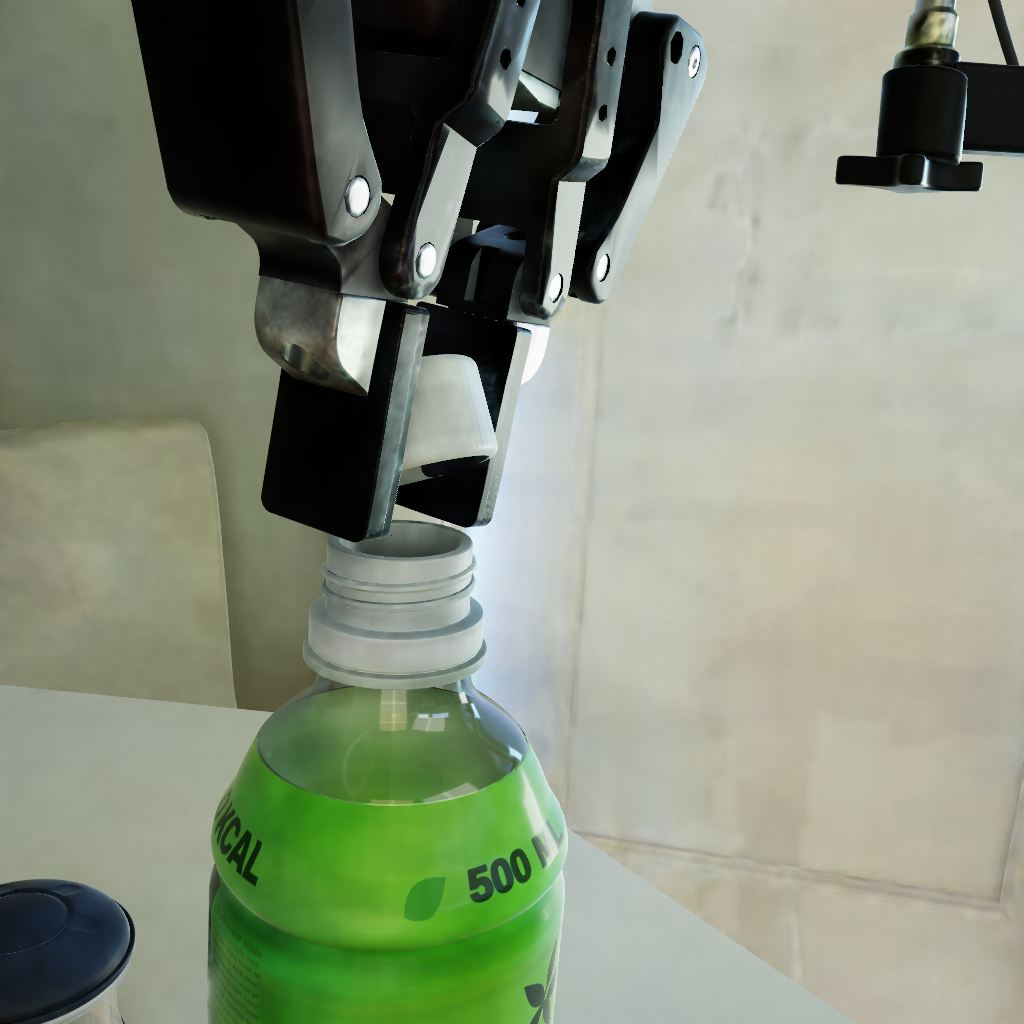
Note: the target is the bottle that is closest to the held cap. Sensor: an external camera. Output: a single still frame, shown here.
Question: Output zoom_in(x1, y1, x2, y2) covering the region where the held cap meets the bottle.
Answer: zoom_in(250, 400, 530, 680)
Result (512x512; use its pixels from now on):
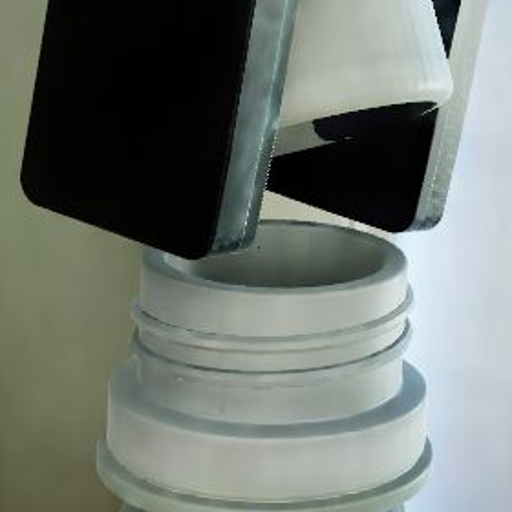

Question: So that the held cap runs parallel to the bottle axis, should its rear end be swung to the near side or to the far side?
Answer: near side

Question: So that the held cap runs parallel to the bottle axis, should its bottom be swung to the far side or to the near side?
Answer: far side
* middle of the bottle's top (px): (275, 253)
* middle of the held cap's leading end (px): (301, 137)
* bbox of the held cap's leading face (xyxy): [144, 96, 456, 176]
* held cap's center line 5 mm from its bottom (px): (288, 85)
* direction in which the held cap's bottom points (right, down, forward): [0.24, 0.97, -0.04]
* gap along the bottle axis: 11.5 mm
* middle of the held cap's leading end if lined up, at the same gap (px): (279, 135)
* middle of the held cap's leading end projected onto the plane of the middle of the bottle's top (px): (297, 255)
